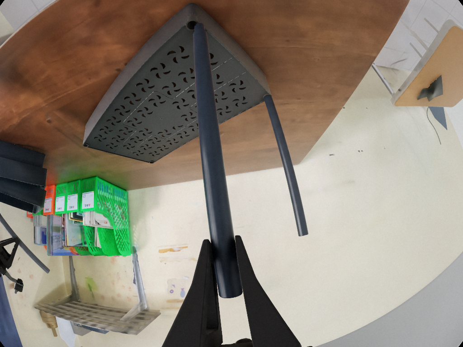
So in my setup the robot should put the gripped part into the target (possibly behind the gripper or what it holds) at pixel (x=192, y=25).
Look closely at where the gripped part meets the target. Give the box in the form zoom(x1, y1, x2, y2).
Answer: zoom(150, 0, 250, 100)
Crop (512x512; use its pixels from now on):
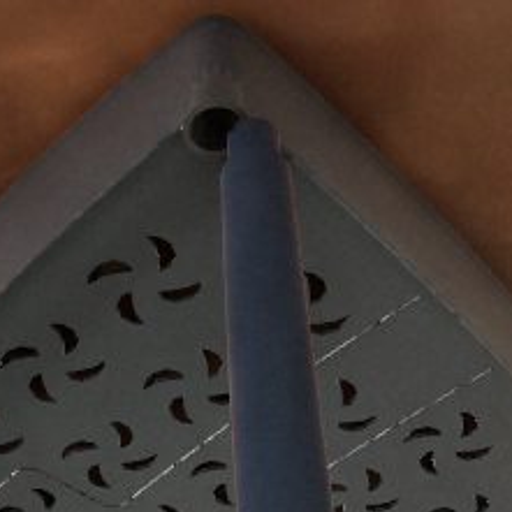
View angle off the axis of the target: 28°
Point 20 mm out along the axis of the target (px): [218, 167]
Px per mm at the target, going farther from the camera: 3.4
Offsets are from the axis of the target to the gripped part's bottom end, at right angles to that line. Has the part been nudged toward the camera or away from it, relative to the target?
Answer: Away from it
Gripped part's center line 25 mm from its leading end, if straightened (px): [258, 187]
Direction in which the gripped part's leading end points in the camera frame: [-0.14, -0.95, 0.29]
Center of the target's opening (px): [216, 129]
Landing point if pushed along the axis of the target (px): [252, 136]
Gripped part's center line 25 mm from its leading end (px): [256, 189]
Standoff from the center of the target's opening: 1.0 mm
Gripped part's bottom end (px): [252, 138]
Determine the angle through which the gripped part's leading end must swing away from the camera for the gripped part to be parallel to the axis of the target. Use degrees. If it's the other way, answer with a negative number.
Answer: +1
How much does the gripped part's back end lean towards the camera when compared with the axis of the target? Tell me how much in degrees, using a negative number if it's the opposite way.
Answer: -1
